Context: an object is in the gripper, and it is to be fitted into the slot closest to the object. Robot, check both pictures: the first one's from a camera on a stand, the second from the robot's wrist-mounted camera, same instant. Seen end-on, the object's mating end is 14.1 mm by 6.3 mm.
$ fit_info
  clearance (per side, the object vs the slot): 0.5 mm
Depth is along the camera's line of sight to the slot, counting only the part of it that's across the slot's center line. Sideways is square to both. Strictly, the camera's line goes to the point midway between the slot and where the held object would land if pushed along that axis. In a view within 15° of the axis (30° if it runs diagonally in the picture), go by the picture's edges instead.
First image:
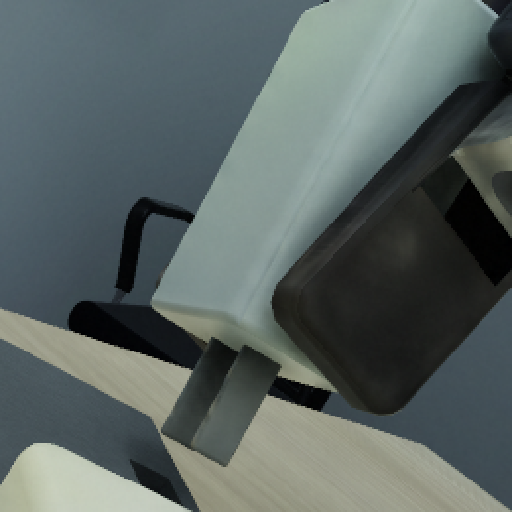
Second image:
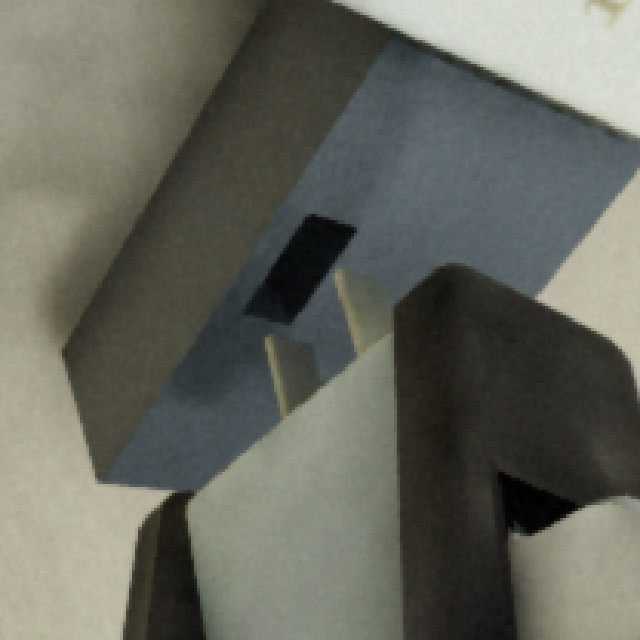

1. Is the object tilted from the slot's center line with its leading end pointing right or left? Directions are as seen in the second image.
right
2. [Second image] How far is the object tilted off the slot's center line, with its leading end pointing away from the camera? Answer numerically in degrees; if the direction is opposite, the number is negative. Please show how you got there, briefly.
If it were straight, the object would be seen about 48° from end-on
It's seen about 56° from end-on
Its rear end leans 56 - 48 = 8° away from the camera, so its leading end points towards the camera
=> -8
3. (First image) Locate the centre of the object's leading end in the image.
(192,450)
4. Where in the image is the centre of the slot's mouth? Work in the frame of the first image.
(158,489)
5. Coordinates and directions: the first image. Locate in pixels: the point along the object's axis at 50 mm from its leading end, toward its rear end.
(365,130)
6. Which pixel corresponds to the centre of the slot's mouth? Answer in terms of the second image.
(299,271)
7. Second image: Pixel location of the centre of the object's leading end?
(322,309)
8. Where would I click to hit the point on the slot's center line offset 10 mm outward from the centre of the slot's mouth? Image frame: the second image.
(332,328)
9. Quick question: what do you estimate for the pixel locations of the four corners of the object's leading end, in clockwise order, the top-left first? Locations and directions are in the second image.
(262,337), (340,265), (384,279), (305,348)
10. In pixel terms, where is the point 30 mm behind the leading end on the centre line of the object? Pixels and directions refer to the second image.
(390,572)
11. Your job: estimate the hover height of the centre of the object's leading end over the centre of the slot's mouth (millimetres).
7.6 mm
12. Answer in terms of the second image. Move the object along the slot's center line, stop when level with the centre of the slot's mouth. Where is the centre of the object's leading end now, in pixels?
(297,266)
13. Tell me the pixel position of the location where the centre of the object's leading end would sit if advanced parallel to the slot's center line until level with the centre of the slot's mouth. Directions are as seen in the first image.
(163,493)
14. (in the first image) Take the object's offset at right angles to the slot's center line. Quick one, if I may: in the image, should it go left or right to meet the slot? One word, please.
left
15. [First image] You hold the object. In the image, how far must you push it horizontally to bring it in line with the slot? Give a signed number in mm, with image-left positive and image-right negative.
+0.9 mm
